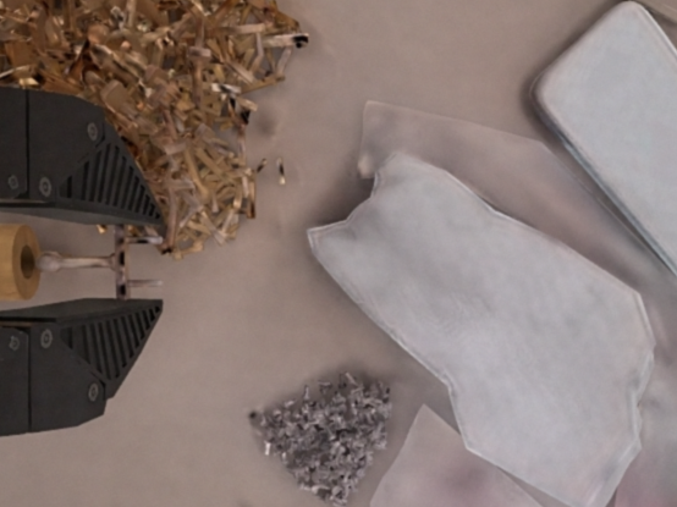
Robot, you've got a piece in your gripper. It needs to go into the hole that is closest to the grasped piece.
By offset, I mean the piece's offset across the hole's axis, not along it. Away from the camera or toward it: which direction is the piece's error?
Away from the camera.
